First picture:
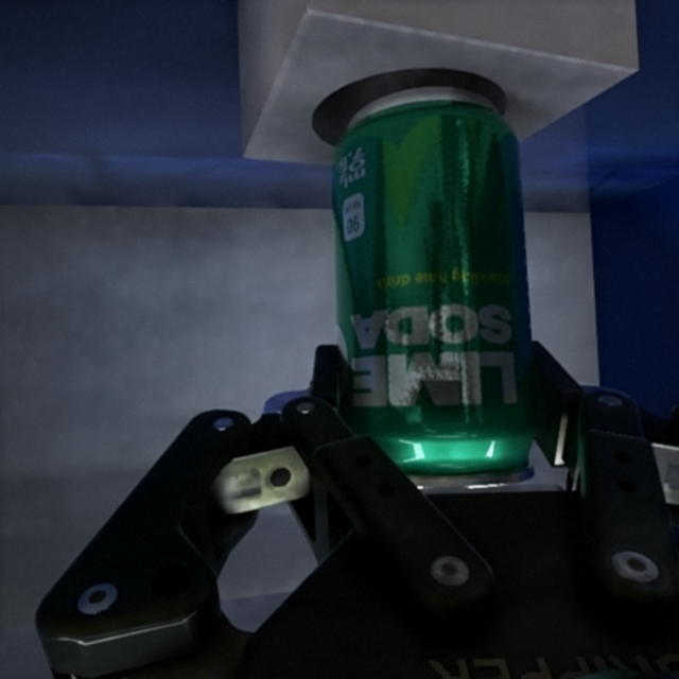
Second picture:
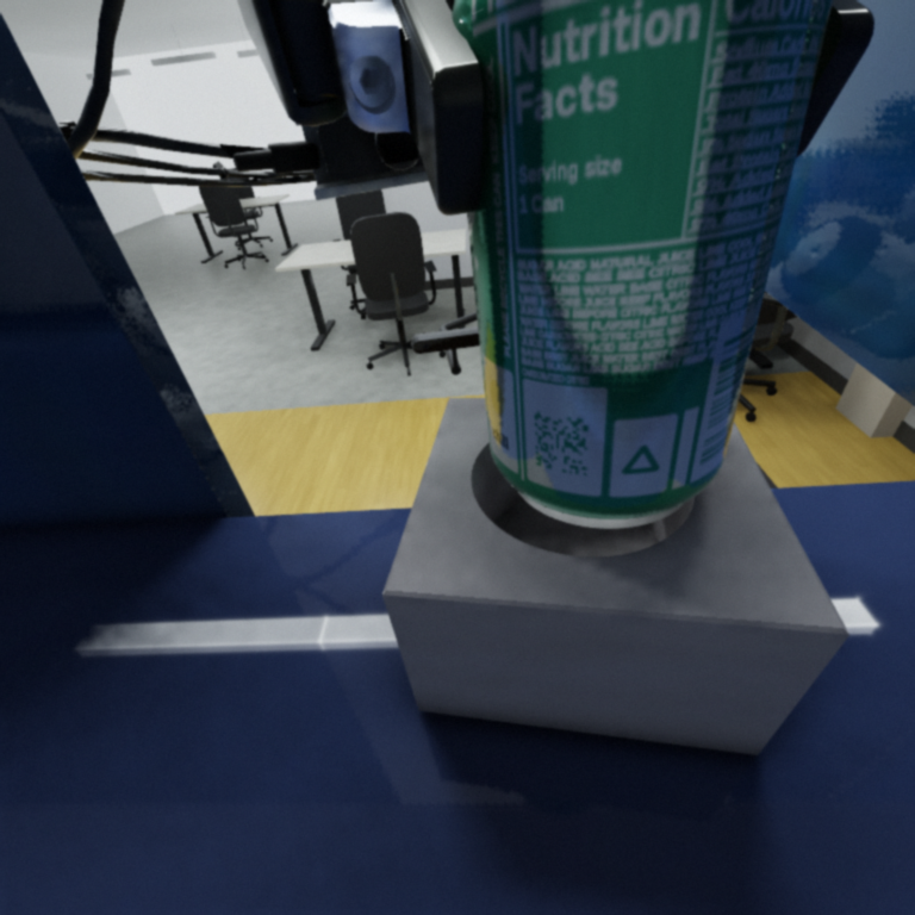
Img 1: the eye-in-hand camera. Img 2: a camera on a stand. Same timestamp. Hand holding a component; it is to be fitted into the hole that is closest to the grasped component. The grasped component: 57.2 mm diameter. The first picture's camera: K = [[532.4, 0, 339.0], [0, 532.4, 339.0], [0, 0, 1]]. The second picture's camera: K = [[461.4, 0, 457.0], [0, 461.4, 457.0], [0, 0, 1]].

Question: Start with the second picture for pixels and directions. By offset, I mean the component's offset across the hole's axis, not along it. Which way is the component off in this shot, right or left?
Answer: It's off to the right.
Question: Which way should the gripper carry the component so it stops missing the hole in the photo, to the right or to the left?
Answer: It should carry it to the left.
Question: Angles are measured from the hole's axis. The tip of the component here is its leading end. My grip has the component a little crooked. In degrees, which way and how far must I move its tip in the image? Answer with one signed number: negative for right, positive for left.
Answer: 3°
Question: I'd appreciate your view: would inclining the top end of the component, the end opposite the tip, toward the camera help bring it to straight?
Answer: Yes
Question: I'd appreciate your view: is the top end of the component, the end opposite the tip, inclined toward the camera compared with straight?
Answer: No
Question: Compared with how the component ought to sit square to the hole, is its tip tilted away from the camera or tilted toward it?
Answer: Toward it
